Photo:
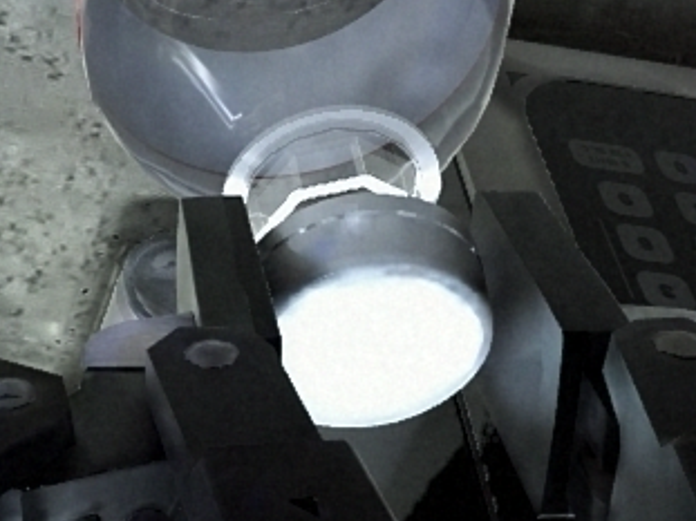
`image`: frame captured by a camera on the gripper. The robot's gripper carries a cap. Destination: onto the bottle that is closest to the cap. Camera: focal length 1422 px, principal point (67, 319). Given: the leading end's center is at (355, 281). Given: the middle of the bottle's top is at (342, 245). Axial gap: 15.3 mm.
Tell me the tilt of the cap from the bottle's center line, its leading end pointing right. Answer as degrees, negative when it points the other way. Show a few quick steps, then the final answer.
Leading end at (355, 281)
10 mm back along its center line: (369, 344)
If it were straight, that would be at (370, 344)
The difference has a component of 1.0 px left
At about 9.12 px/mm, that's 1.0 / 9.12 = 0.1 mm
Its rear end leans asin(0.1 / 10) = 1° that way, so its leading end points right
Answer: 1
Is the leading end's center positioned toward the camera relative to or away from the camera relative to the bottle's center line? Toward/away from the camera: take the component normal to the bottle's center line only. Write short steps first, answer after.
Leading end at (355, 281), bottle at (342, 245)
Gap along the axis ≈ 15.3 mm
Pushed straight on, it lands at (335, 195)
Its miss has a component of 50.0 px toward the camera
Scale that way ≈ 5.75 px/mm
Offset = 50.0 / 5.75 = 8.7 mm
Answer: toward
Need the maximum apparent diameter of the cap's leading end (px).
247 px
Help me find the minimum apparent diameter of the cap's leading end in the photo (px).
167 px
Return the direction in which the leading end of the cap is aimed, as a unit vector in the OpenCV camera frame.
[-0.01, -0.72, 0.70]
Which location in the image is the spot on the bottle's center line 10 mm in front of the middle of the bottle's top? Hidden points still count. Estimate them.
(355, 300)
